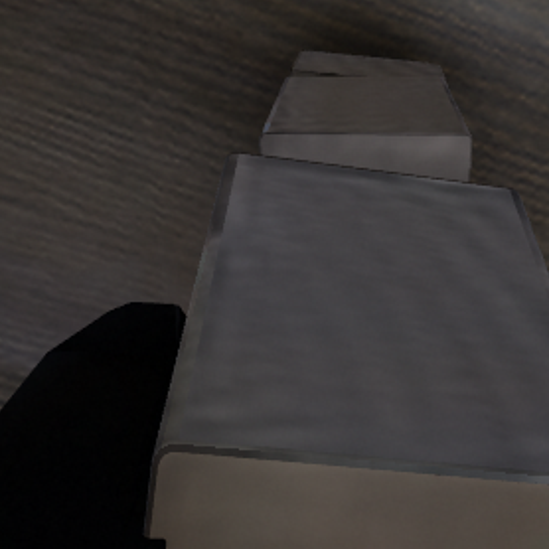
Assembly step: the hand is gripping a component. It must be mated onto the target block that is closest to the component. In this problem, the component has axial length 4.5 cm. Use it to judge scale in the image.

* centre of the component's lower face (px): [359, 276]
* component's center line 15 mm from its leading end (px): [355, 392]
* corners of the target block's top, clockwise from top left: [258, 132], [474, 134], [465, 311], [265, 309]
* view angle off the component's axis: 43°
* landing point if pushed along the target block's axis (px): [363, 186]
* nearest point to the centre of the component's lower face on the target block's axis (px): [362, 325]
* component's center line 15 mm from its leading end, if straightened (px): [355, 368]

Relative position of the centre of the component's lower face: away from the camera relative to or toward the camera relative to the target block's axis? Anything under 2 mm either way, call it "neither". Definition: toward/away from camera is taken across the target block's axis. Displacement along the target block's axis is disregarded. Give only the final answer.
toward

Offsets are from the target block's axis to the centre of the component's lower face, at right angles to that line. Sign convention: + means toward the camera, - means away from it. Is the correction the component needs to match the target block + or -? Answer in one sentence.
The correction is -.

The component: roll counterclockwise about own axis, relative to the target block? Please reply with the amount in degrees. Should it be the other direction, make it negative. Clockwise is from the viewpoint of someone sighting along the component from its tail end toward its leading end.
-7

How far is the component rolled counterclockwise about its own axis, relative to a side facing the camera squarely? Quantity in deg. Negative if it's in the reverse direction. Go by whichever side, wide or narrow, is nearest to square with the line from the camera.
-5

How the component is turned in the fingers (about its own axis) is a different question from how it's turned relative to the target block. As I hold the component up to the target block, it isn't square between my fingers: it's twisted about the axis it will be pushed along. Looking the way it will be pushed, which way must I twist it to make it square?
Counterclockwise

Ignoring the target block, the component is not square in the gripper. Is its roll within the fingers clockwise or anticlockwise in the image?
Clockwise

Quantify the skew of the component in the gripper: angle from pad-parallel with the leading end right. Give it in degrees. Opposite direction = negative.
0

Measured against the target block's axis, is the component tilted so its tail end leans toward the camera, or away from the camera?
away

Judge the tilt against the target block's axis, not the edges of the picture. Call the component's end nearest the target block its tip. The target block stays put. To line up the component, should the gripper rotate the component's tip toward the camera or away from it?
Rotate the tip 11° away from the camera.
